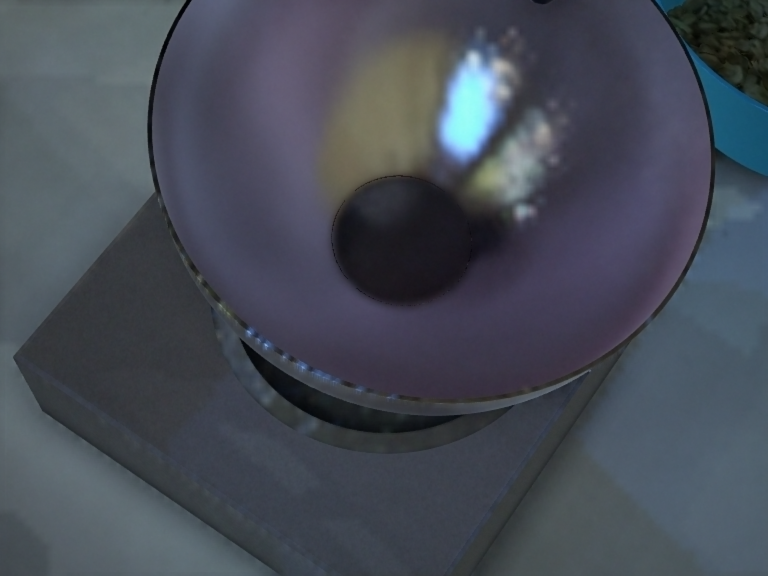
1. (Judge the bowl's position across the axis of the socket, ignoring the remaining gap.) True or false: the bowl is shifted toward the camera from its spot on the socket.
False
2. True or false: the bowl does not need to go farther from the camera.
True
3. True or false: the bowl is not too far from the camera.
False
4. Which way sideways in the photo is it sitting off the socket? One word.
right
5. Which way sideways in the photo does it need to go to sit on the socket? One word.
left
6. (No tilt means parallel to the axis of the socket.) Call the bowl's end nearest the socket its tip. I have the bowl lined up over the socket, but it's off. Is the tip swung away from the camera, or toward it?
Away from the camera.
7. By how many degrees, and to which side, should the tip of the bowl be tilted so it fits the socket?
6° to the right
